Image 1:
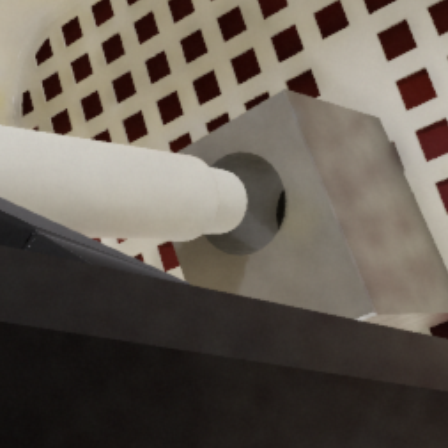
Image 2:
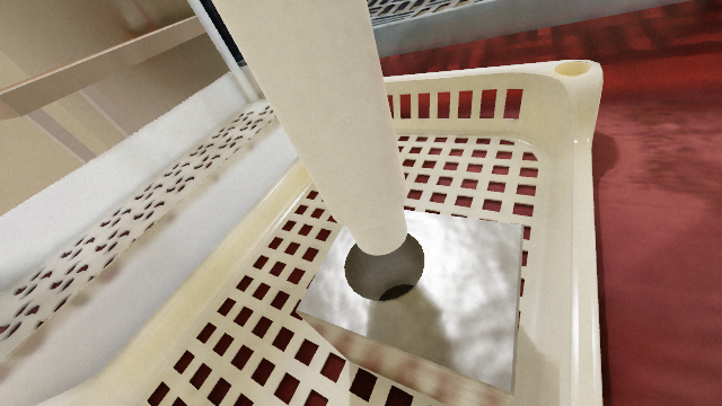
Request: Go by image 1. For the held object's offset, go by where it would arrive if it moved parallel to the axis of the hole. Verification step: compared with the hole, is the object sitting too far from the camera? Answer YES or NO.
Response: NO
